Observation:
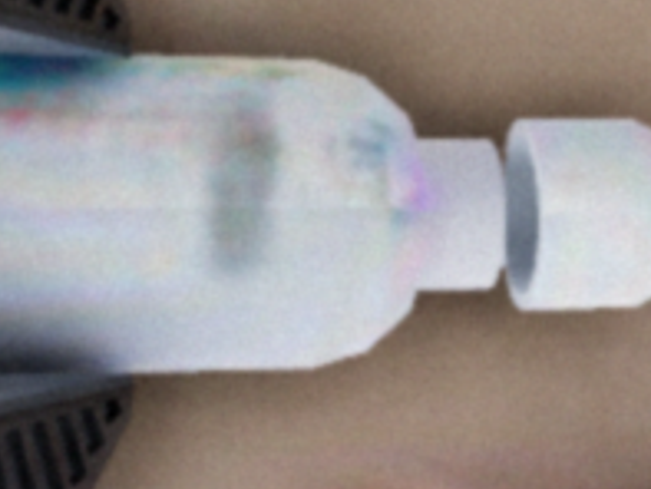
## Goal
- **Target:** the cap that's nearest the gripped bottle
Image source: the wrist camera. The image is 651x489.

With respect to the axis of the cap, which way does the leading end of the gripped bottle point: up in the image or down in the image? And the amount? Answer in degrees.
Down, 1°

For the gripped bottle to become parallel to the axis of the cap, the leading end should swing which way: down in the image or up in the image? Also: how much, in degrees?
Up, 1°

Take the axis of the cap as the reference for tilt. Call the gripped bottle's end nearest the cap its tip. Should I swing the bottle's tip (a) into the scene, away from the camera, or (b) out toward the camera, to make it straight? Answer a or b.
b

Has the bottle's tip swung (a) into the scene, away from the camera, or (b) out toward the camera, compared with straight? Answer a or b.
a
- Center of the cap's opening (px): (520, 214)
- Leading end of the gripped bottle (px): (486, 214)
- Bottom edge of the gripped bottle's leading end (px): (487, 288)
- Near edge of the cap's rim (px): (538, 214)
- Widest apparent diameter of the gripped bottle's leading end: 149 px
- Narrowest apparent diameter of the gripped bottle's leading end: 36 px
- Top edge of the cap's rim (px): (518, 132)
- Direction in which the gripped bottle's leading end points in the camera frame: [0.93, -0.02, 0.37]
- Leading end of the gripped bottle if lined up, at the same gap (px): (490, 214)
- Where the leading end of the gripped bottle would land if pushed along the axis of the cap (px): (516, 213)
